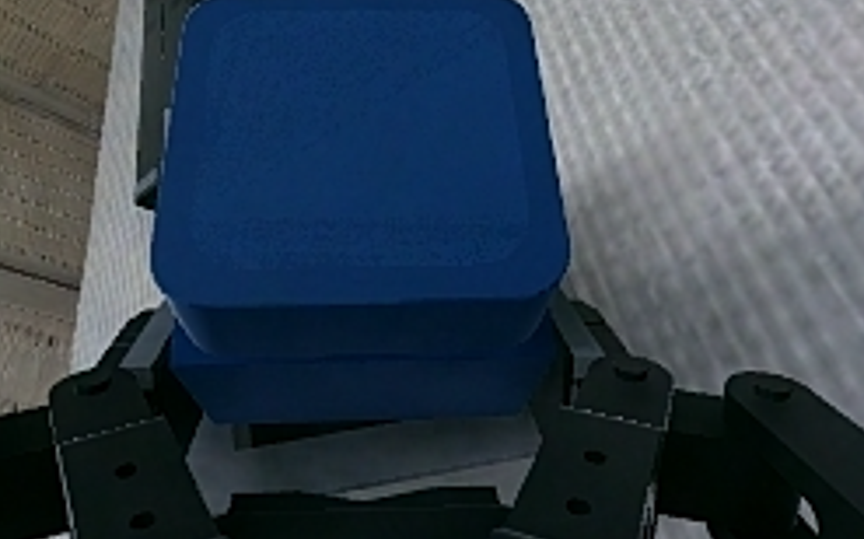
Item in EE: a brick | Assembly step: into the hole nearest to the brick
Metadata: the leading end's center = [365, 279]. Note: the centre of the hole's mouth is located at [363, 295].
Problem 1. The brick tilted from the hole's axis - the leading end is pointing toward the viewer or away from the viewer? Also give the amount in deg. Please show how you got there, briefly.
If it were straight, the brick would be seen about 34° from end-on
It's seen about 24° from end-on
Its rear end leans 34 - 24 = 10° toward the viewer, so its leading end points away from the viewer
Answer: away, 10 degrees

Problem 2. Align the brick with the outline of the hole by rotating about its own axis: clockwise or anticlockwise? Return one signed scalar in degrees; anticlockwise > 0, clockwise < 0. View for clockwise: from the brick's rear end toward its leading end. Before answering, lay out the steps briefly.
Across its leading end, its midline runs from [225, 283] to [503, 276]
Matched to the hole, that would run from [225, 303] to [499, 257]
So it's rolled about 9° clockwise
Answer: 9

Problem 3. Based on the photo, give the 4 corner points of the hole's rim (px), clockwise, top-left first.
[220, 211], [461, 178], [536, 397], [233, 451]

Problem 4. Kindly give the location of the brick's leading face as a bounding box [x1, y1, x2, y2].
[212, 161, 520, 425]

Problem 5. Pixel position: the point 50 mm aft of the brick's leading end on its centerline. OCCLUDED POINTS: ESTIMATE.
[360, 155]

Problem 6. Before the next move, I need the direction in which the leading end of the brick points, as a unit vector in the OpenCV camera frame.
[-0.02, 0.51, 0.86]

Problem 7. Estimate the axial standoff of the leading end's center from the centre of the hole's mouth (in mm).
7.8 mm

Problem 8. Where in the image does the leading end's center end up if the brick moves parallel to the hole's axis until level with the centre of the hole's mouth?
[365, 298]

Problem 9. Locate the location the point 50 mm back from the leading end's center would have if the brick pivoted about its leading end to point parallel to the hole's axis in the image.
[362, 117]
